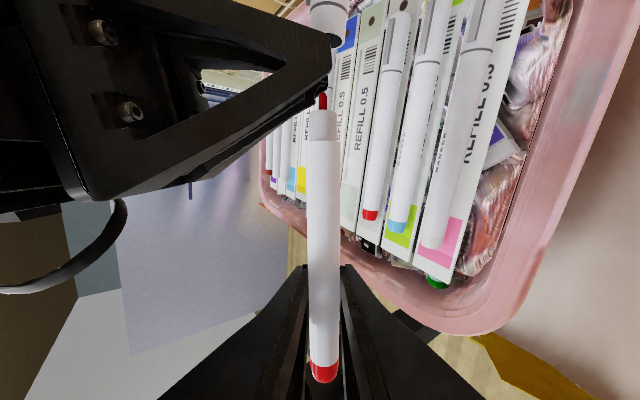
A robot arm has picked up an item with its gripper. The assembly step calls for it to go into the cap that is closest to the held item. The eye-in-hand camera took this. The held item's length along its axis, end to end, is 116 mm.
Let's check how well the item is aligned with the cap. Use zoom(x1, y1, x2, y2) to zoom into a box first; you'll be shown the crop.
zoom(190, 0, 430, 240)
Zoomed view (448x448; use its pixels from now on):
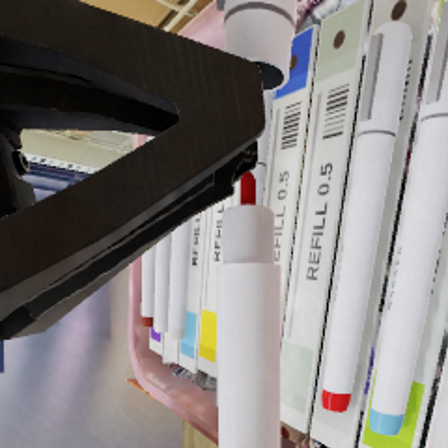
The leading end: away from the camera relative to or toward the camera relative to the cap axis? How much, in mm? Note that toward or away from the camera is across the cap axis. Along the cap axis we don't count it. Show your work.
Leading end at (248, 171), cap at (255, 76)
Gap along the axis ≈ 19.4 mm
Pushed straight in, it lands at (256, 60)
Its miss has a component of 16.7 px toward the camera
Scale that way ≈ 2.76 px/mm
Offset = 16.7 / 2.76 = 6.1 mm
Answer: toward, 6.1 mm
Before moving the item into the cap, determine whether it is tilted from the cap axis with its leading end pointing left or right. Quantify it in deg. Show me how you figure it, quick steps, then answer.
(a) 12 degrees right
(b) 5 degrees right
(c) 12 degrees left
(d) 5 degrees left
Leading end at (248, 171)
50 mm back along its center line: (249, 421)
If it were straight, that would be at (229, 417)
The difference has a component of 19.7 px right
At about 4.64 px/mm, that's 19.7 / 4.64 = 4.2 mm
Its back end leans asin(4.2 / 50) = 5° that way, so its leading end points left
Answer: d
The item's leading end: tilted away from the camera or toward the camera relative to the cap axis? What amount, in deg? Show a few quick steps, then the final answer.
If it were straight, the item would be seen about 75° from end-on
It's seen about 72° from end-on
Its back end leans 75 - 72 = 3° toward the camera, so its leading end points away from the camera
Answer: away, 3 degrees
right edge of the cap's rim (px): (284, 79)
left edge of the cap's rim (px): (226, 74)
